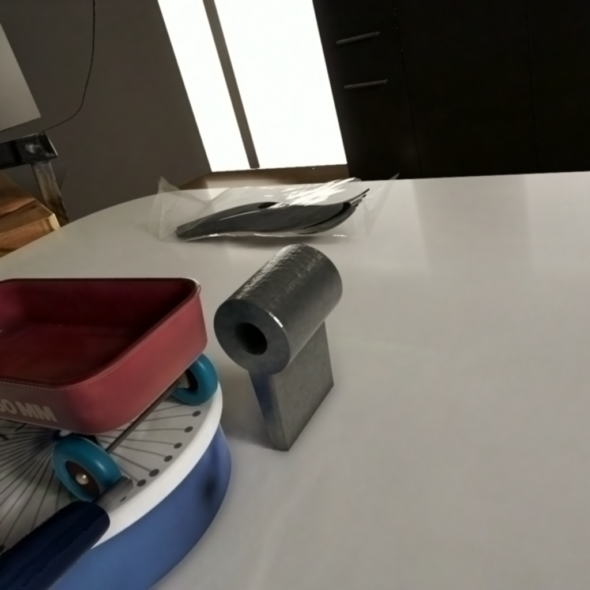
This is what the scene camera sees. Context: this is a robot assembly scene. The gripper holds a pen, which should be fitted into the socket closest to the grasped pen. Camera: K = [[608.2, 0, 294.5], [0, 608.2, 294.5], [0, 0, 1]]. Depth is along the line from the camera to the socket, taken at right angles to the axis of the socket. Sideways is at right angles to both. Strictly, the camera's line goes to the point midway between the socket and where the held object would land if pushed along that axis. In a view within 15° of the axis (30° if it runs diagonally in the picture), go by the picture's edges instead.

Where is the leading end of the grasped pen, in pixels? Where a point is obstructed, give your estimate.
x=130, y=480

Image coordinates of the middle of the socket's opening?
x=250, y=339

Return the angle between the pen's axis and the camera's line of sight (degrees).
60°

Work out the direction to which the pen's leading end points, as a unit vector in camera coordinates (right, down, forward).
[0.49, -0.38, 0.79]

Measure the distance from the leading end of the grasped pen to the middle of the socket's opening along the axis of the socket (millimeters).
59.4 mm

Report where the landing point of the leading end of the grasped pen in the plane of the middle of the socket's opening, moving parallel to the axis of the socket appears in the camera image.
x=258, y=340

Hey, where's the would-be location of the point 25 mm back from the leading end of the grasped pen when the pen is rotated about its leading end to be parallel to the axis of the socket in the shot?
x=49, y=568

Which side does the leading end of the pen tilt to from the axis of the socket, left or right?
Right

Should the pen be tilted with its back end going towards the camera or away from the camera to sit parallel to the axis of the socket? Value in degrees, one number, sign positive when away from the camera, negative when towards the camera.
5

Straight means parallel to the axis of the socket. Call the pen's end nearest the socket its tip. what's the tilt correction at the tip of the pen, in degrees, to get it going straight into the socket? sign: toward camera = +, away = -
+5°

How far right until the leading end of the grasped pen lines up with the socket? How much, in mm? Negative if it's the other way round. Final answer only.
-2.1

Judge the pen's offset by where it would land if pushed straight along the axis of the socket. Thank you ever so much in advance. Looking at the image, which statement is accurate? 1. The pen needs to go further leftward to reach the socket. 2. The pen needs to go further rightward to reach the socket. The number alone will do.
1

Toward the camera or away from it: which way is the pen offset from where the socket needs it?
Toward
